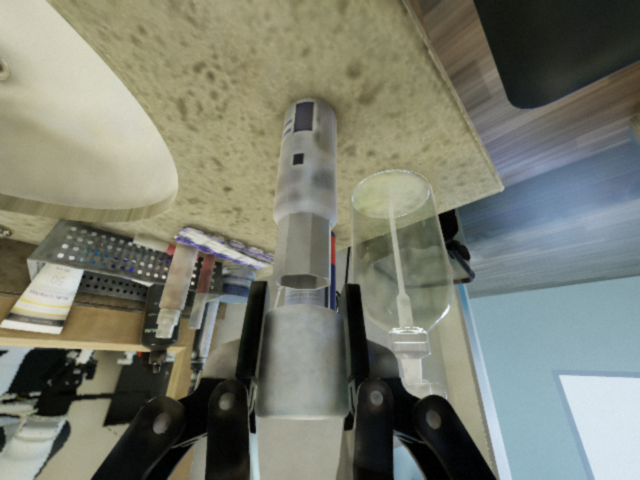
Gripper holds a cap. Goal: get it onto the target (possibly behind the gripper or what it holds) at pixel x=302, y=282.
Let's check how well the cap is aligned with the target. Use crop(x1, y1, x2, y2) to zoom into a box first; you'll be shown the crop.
crop(200, 220, 460, 480)
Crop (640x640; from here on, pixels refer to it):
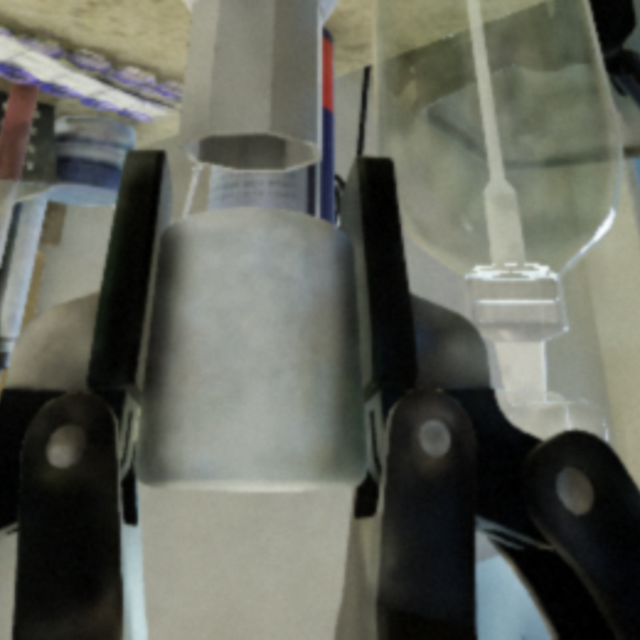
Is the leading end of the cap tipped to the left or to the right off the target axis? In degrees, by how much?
left, 1°
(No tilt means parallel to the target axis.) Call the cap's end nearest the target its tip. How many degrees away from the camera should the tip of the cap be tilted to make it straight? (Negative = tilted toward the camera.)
-11°
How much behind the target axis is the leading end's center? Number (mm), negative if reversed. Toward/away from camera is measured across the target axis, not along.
-6.4
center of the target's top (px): [251, 153]
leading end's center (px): [256, 241]
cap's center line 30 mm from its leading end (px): [249, 434]
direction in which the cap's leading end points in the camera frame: [0.00, -0.79, 0.61]
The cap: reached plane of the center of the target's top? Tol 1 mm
no
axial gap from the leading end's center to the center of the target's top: 18.4 mm
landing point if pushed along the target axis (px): [261, 144]
